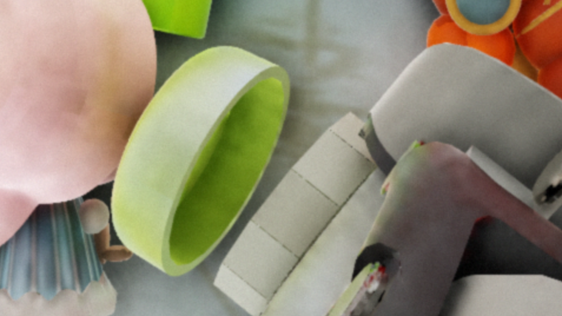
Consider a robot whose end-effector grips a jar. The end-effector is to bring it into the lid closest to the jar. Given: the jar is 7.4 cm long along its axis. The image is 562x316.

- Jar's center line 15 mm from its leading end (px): (354, 254)
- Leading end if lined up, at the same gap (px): (295, 208)
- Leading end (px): (285, 199)
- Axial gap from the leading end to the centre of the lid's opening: 0.014 m
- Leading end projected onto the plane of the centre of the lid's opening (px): (215, 161)

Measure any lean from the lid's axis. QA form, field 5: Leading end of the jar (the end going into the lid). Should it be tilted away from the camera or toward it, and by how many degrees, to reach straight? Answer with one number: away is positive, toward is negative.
6°

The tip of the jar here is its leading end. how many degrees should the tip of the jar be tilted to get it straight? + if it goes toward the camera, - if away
-6°
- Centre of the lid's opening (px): (229, 172)
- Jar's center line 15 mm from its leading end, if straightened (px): (362, 241)
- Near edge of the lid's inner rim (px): (199, 156)

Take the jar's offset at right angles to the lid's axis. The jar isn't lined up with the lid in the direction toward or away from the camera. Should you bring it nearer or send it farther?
Farther

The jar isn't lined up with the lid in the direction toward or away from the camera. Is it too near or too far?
Too near
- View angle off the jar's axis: 83 deg
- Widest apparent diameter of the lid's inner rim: 209 px
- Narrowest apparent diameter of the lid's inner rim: 62 px

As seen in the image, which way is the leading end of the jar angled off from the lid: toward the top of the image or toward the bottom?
top

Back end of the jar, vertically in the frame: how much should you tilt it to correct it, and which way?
10°, up
